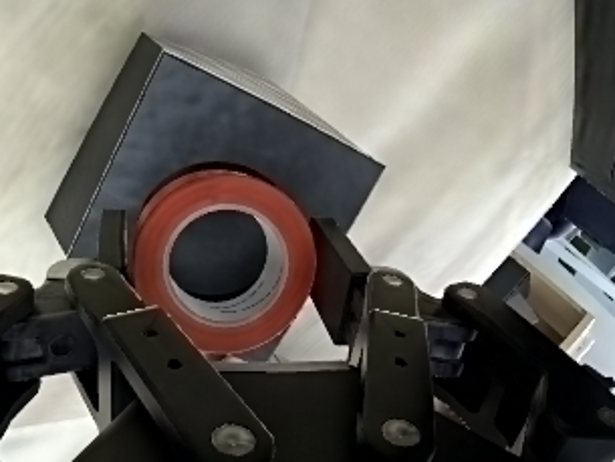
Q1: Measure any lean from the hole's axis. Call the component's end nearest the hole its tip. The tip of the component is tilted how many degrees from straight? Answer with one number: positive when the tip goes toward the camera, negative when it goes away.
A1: -9°
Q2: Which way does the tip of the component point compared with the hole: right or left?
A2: Left
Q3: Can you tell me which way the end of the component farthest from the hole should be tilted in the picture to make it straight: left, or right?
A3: Left
